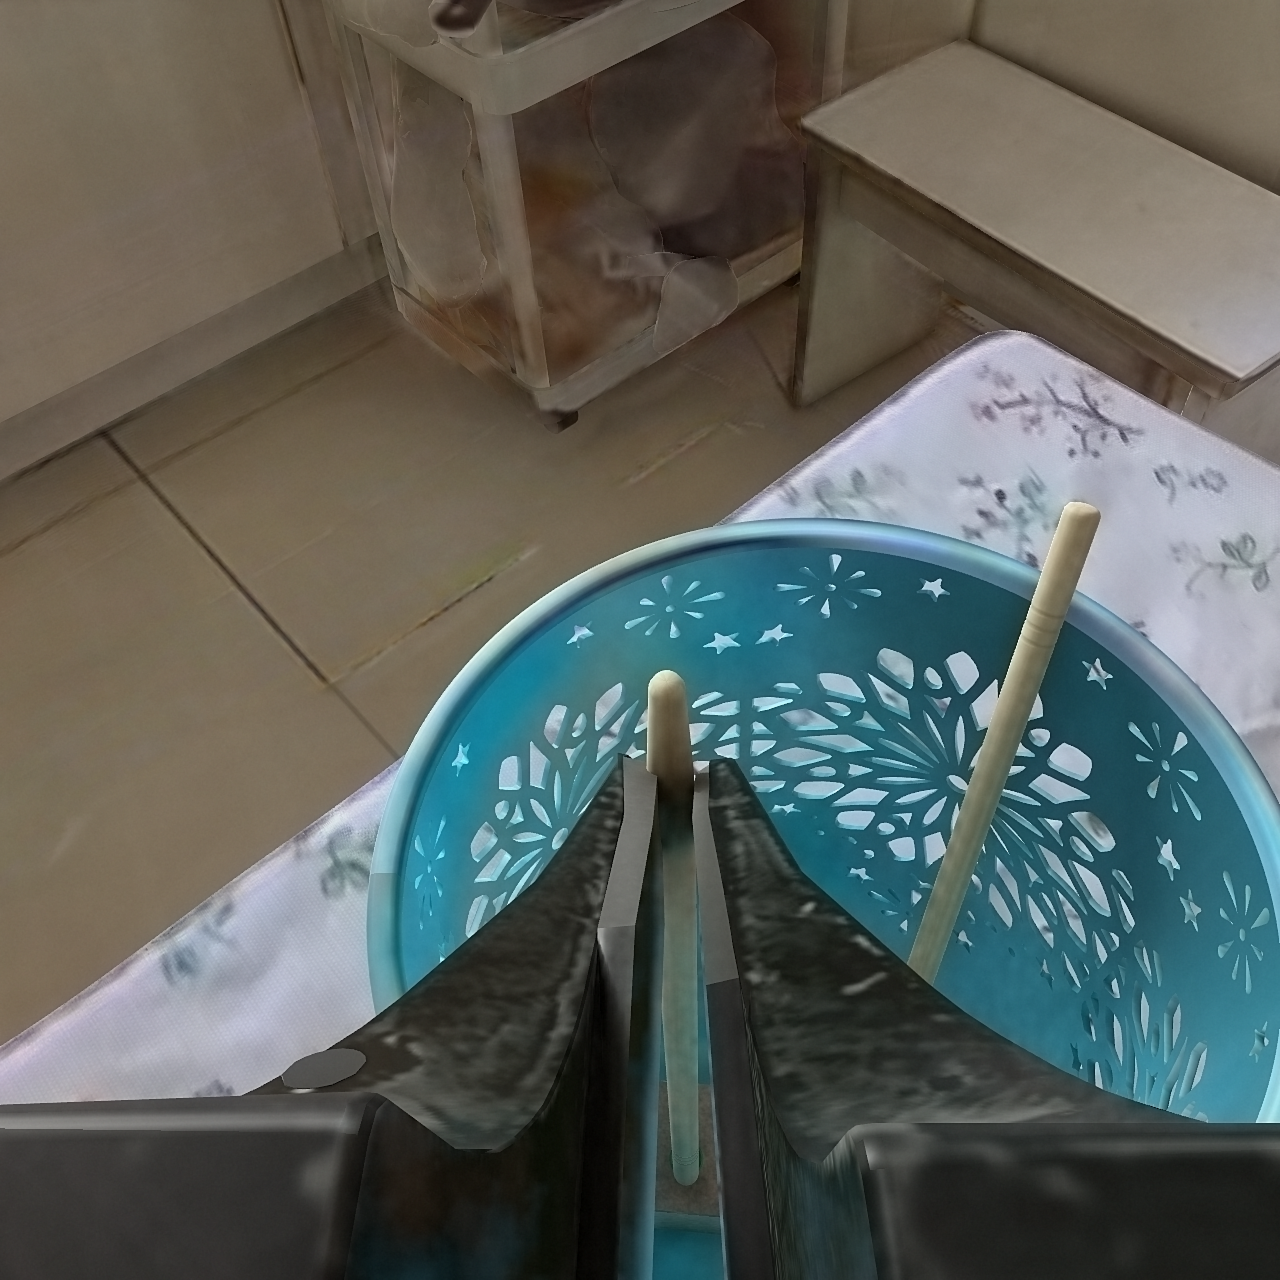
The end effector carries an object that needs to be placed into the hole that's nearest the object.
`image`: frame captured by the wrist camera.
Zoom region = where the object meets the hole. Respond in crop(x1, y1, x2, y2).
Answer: crop(620, 1110, 740, 1230)
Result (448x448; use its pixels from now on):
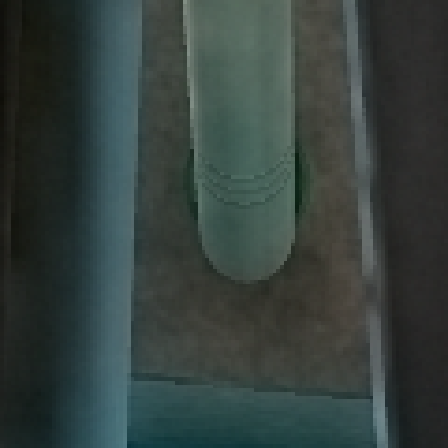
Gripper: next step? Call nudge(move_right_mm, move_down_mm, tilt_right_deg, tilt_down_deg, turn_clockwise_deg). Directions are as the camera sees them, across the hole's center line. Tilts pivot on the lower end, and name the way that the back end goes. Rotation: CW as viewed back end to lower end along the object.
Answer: nudge(0.1, -3.5, -1, 0, 0)
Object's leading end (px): [247, 236]
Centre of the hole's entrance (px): [247, 181]
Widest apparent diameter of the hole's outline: 120 px
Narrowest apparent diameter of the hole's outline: 113 px
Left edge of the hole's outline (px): [190, 182]
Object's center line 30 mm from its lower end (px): [241, 95]
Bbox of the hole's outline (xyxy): [190, 122, 304, 242]
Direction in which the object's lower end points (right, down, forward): [0.04, 0.60, 0.80]
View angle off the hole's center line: 14°
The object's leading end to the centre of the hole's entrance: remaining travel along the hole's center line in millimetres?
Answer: Unclear when looking along the axis: about 0 to 20 mm. A look from the side would help.
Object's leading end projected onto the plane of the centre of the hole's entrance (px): [247, 242]
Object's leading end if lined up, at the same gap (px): [247, 176]
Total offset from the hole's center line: 3.5 mm
